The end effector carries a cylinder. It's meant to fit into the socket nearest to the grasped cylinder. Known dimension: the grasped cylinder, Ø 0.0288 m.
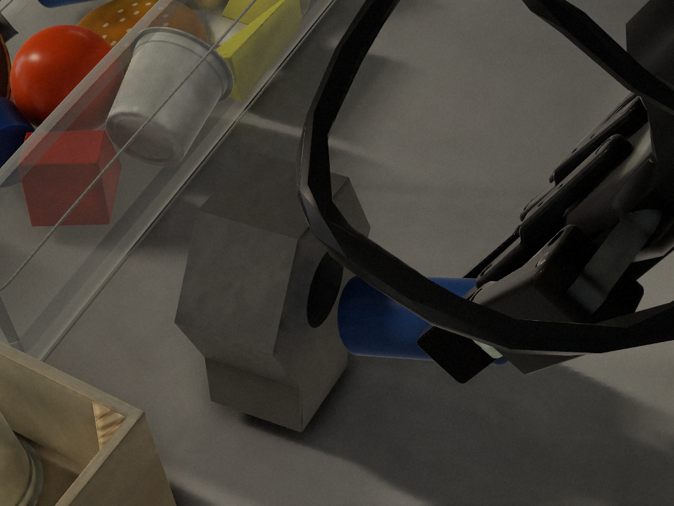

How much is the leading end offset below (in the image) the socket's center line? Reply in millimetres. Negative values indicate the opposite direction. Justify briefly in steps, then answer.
Leading end at (356, 314), socket at (325, 286)
Gap along the axis ≈ 13.4 mm
Pushed straight in, it lands at (323, 304)
Its miss has a component of 17.6 px toward the bottom of the picture
Scale that way ≈ 2.79 px/mm
Offset = 17.6 / 2.79 = 6.3 mm
So: 6.3
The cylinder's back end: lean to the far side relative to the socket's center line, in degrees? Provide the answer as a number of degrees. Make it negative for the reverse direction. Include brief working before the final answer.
If it were straight, the cylinder would be seen about 72° from end-on
It's seen about 59° from end-on
Its back end leans 72 - 59 = 13° to the near side, so its leading end points to the far side
So: -13
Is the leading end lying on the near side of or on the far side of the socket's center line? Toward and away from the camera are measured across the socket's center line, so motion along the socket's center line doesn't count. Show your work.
Leading end at (356, 314), socket at (325, 286)
Gap along the axis ≈ 13.4 mm
Pushed straight in, it lands at (323, 304)
Its miss has a component of 2.6 px to the far side
Scale that way ≈ 0.93 px/mm
Offset = 2.6 / 0.93 = 2.8 mm
So: far side
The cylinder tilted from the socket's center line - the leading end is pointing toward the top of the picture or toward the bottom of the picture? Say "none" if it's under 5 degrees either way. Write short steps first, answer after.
Leading end at (356, 314)
20 mm back along its center line: (406, 317)
If it were straight, that would be at (408, 330)
The difference has a component of 12.1 px toward the top of the picture
At about 2.86 px/mm, that's 12.1 / 2.86 = 4.2 mm
Its back end leans asin(4.2 / 20) = 12° that way, so its leading end points toward the bottom of the picture
So: down
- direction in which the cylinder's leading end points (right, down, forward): [-0.85, -0.02, 0.52]
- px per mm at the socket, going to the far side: 0.9
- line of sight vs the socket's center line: 70 degrees
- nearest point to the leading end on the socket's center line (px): (359, 297)
